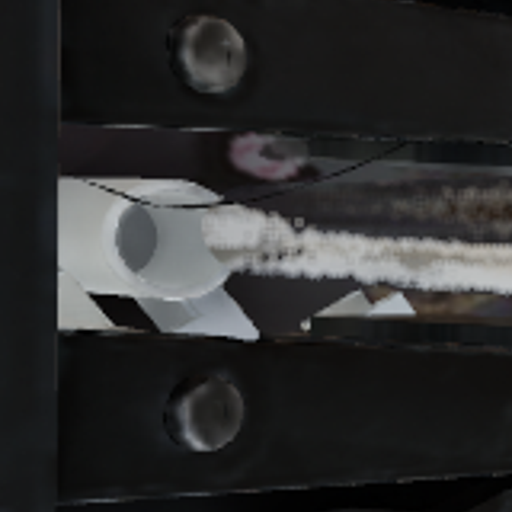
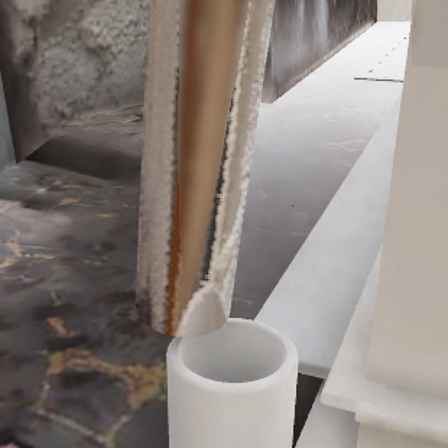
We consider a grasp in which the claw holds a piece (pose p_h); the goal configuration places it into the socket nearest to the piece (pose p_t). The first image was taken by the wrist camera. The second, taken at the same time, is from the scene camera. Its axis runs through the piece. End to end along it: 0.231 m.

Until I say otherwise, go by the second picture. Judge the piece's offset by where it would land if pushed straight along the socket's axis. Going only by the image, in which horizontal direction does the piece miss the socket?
Leftward
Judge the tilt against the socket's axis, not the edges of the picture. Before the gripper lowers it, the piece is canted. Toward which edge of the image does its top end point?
Right
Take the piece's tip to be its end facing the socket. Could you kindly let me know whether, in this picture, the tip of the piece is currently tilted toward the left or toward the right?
The tip is tilted toward the left.
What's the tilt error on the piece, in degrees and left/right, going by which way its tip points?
5° left
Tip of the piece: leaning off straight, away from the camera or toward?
Away
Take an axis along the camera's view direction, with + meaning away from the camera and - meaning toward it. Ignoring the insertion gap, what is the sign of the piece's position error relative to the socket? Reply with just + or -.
+
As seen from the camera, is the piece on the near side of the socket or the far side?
far
